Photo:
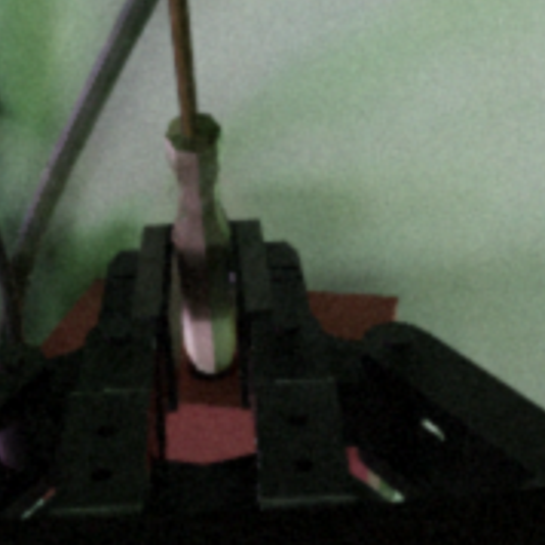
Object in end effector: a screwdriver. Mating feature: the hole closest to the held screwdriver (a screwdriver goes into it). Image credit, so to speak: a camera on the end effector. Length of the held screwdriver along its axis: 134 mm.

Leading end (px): [212, 354]
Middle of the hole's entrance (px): [211, 366]
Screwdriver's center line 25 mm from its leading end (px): [206, 296]
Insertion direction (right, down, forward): [0.09, 0.89, 0.45]
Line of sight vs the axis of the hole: 59°
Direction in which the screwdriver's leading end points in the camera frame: [0.08, 0.56, 0.82]
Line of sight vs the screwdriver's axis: 31°
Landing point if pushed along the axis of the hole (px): [213, 365]

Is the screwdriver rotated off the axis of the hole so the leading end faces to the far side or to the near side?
Far side

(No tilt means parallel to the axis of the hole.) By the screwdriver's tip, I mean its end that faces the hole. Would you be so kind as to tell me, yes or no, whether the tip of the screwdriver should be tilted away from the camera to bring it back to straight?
No
